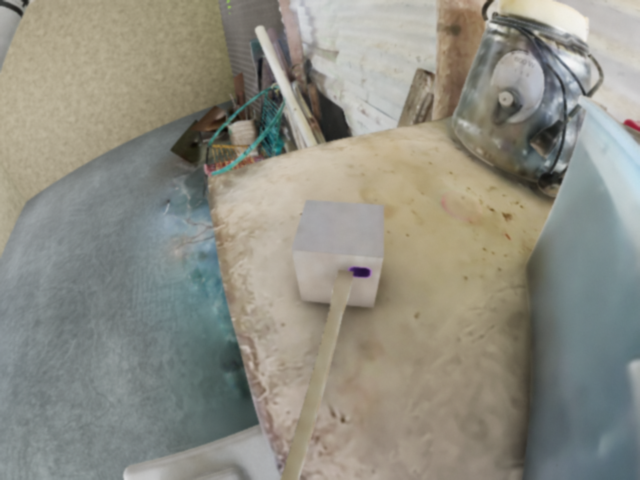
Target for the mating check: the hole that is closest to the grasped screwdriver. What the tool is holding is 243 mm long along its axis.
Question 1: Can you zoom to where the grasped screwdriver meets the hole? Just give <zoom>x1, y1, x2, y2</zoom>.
<zoom>300, 220, 400, 320</zoom>
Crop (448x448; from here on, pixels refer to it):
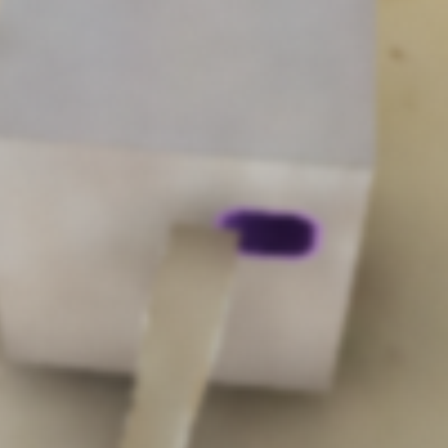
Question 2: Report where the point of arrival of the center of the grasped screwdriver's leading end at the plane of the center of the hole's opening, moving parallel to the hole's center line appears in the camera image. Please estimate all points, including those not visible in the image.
(208, 217)
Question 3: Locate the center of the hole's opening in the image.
(268, 234)
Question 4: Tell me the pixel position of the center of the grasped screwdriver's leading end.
(206, 229)
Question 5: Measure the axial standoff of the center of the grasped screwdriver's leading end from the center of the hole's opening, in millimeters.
1.6 mm
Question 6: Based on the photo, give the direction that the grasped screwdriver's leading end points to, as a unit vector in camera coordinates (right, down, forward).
[0.24, -0.69, 0.68]
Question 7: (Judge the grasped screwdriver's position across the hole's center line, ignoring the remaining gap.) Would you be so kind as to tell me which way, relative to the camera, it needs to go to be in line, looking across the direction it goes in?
Away from the camera
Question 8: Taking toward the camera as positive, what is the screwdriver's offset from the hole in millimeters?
2.1 mm
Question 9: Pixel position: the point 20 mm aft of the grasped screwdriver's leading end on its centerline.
(171, 376)
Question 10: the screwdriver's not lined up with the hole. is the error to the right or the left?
to the left
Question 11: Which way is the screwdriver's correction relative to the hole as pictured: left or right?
Right
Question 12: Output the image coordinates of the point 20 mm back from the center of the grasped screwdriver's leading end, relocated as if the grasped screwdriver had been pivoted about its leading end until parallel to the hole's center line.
(186, 382)
